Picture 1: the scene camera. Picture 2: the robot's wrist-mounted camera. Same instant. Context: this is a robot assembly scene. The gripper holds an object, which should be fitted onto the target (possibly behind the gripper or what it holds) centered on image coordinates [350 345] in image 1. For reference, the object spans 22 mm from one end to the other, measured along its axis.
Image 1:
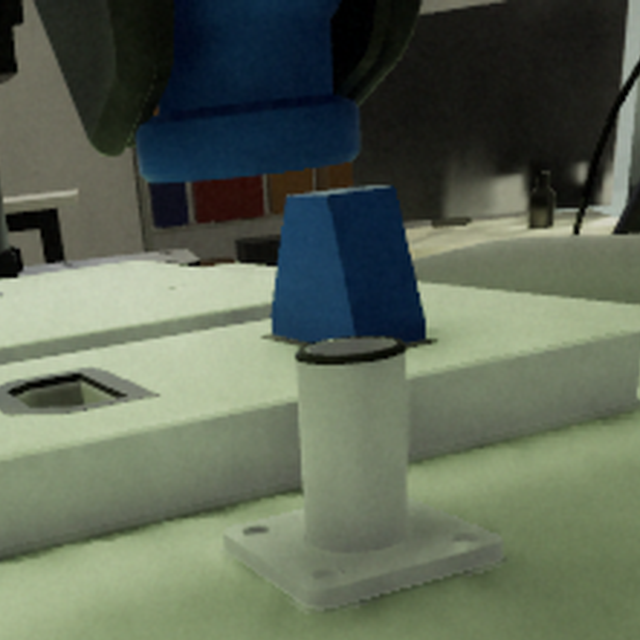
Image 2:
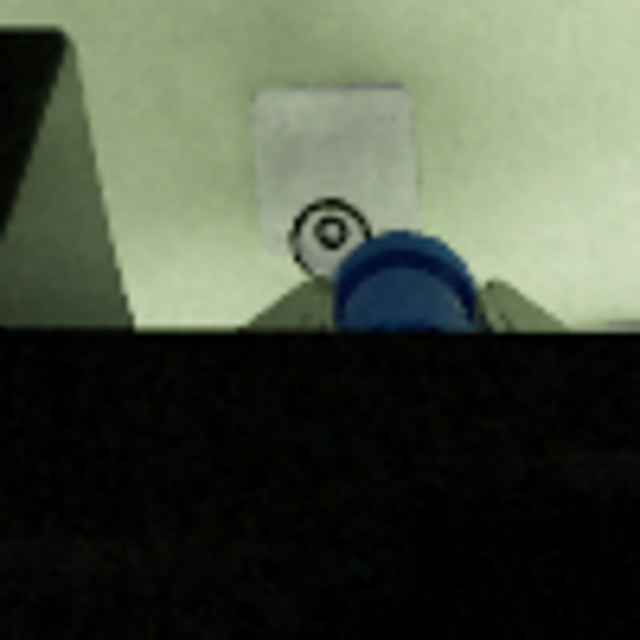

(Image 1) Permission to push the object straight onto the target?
No. Move the object 6.4 mm right and 3.4 mm away from the camera. Then guide it straight on.
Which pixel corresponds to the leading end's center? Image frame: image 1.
(249, 170)
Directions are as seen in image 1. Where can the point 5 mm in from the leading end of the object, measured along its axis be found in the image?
(243, 83)
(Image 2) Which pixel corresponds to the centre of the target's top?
(331, 243)
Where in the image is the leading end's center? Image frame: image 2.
(403, 309)
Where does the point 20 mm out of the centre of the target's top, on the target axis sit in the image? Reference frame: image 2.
(322, 362)
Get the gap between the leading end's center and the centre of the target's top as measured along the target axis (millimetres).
12.4 mm
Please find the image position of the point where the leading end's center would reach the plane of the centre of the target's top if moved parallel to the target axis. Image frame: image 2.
(402, 239)
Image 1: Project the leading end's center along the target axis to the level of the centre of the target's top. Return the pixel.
(263, 361)
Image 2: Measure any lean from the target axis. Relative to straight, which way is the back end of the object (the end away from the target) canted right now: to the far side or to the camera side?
Camera side
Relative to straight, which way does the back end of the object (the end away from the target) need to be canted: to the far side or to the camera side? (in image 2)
Far side
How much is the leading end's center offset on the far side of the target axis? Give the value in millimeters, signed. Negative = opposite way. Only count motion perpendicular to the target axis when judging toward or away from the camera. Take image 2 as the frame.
-0.8
